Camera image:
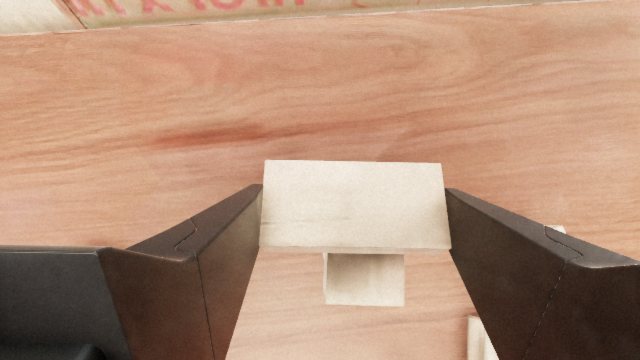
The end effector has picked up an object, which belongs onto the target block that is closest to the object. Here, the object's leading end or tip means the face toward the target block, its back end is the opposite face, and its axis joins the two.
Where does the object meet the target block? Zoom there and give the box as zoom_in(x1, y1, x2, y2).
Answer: zoom_in(170, 20, 510, 360)
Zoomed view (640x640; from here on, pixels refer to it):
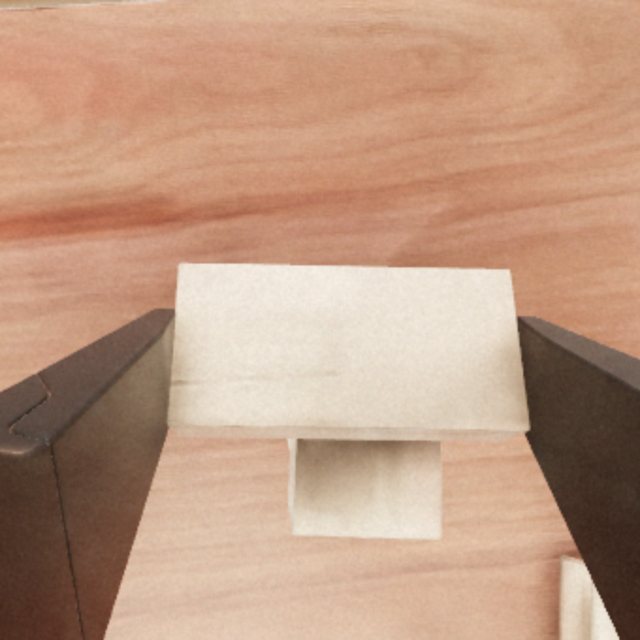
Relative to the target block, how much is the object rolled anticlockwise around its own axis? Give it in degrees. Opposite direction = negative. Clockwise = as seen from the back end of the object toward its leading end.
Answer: 0
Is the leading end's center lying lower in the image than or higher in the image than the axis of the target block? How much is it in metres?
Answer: 0.0197 m higher
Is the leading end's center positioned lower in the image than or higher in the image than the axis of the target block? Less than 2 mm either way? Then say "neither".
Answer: higher
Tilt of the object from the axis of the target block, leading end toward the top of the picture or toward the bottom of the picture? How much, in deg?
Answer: 13° down
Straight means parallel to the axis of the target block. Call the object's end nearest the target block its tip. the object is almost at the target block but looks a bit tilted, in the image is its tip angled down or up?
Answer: its tip is angled down.
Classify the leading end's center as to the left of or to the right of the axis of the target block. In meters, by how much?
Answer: 0.0063 m left
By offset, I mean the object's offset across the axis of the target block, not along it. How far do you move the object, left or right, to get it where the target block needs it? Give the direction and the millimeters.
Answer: 6.3 mm right
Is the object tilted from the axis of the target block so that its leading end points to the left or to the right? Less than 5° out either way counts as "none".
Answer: none
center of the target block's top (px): (368, 463)
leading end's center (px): (339, 363)
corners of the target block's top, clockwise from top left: (294, 386), (442, 389), (444, 541), (291, 539)
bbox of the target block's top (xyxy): [291, 386, 444, 541]
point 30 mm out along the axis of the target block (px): (400, 491)
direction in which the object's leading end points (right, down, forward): [-0.02, 0.34, 0.94]
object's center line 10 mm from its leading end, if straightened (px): (345, 362)
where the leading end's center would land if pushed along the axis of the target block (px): (335, 364)
